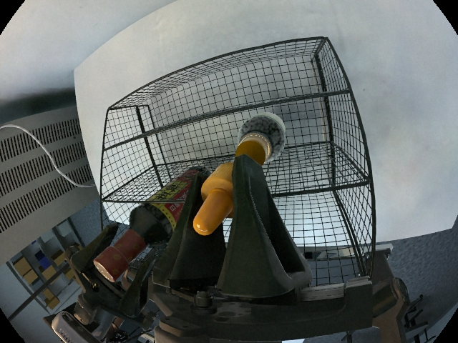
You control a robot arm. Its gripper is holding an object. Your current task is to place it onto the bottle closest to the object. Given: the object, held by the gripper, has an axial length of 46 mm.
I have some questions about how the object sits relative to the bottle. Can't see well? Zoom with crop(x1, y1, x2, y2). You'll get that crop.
crop(160, 110, 300, 250)
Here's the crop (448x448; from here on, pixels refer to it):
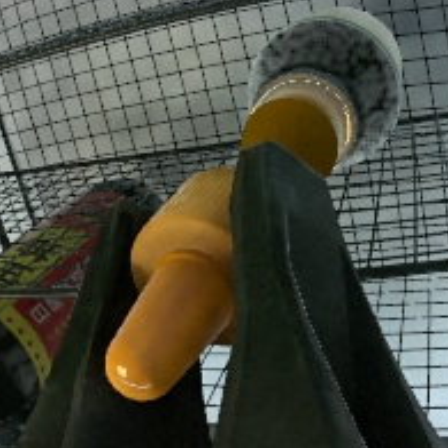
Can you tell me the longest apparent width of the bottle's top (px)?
100 px
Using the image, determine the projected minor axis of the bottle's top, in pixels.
92 px
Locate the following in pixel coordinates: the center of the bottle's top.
[289, 146]
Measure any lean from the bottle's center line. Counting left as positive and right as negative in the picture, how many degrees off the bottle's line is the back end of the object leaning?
6°
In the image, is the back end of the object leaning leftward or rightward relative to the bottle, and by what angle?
Leftward, 6°
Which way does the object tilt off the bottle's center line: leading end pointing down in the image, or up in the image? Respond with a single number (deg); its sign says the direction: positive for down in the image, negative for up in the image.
-7
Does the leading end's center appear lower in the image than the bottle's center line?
Yes
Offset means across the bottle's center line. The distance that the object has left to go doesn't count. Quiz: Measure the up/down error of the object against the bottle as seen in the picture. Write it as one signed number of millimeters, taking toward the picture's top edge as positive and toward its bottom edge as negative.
-9.5 mm
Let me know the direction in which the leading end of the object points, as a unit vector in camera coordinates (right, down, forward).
[0.39, -0.46, 0.80]
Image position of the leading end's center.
[237, 233]
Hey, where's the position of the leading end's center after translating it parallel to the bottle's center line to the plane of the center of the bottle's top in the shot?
[273, 179]
